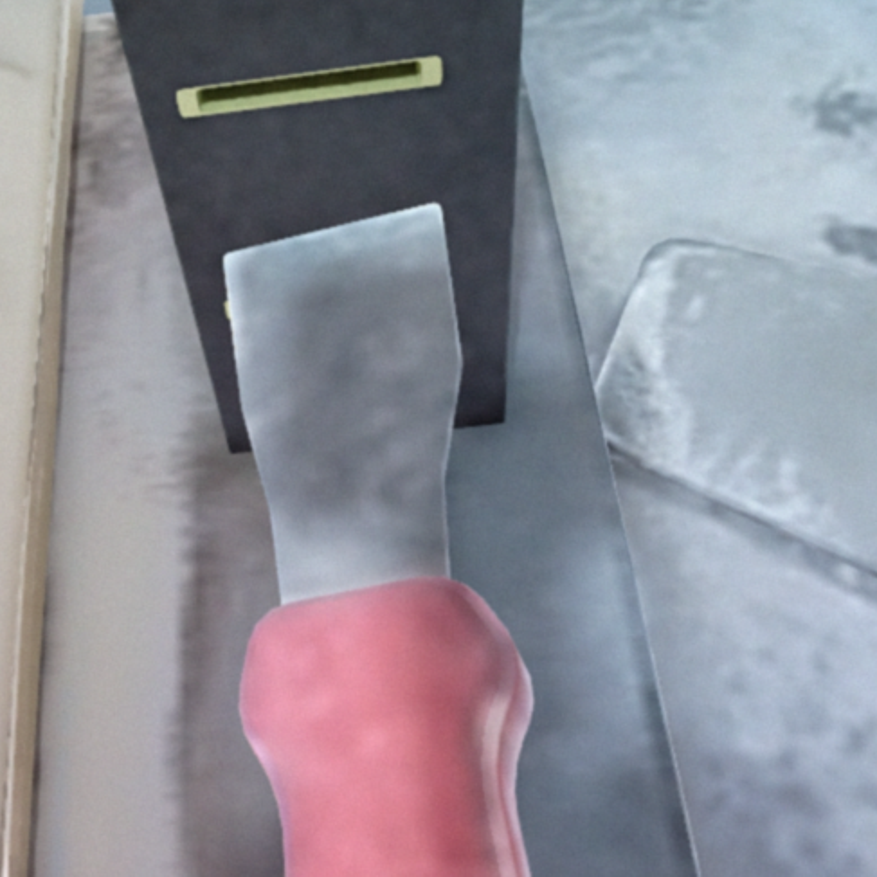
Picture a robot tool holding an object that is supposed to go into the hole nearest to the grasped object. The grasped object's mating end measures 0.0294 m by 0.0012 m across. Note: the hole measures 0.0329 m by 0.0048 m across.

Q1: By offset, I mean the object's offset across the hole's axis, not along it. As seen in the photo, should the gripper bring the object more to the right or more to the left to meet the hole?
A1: It should bring it more to the left.

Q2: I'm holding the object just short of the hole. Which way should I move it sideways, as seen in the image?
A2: Left.

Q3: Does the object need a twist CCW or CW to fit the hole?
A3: It needs an 11° twist CW.

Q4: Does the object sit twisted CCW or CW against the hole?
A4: It sits twisted 11° CCW.

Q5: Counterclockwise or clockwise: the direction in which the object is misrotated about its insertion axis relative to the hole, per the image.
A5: counterclockwise

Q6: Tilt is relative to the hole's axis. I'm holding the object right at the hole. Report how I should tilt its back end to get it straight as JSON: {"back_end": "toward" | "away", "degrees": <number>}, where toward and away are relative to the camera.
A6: {"back_end": "away", "degrees": 2}

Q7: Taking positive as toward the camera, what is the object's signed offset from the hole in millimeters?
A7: +2.9 mm

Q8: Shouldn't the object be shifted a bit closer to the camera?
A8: No
